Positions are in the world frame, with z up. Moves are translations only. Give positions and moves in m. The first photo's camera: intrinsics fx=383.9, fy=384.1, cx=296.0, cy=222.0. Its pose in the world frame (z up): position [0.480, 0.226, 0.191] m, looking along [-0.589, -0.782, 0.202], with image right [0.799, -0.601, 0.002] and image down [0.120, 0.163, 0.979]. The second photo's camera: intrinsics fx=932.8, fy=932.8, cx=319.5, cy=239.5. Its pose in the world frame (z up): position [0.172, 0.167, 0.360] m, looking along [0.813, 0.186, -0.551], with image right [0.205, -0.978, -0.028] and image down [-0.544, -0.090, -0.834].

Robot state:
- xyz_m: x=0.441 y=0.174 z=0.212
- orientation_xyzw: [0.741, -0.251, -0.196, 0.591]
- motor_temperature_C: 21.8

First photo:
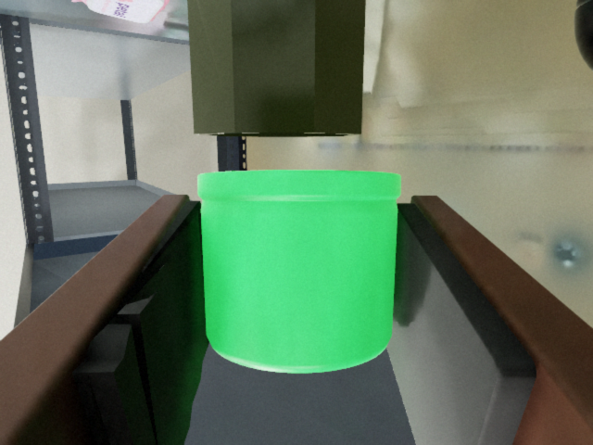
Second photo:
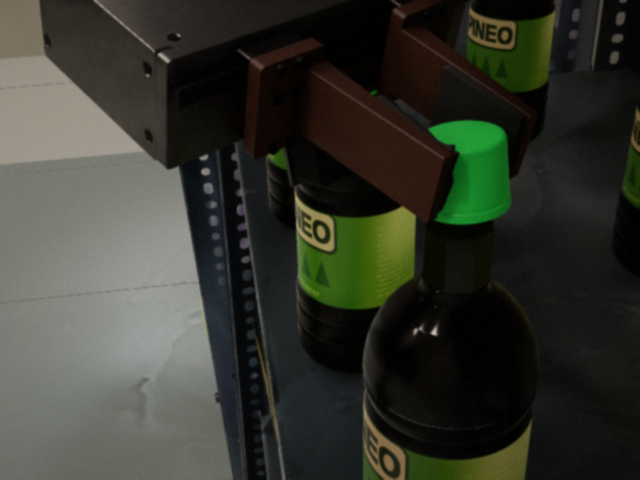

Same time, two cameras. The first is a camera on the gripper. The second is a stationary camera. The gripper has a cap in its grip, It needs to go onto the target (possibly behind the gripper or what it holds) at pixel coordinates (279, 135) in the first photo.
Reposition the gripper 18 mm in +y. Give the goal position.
x=0.441 y=0.192 z=0.212
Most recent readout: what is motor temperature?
21.8 C
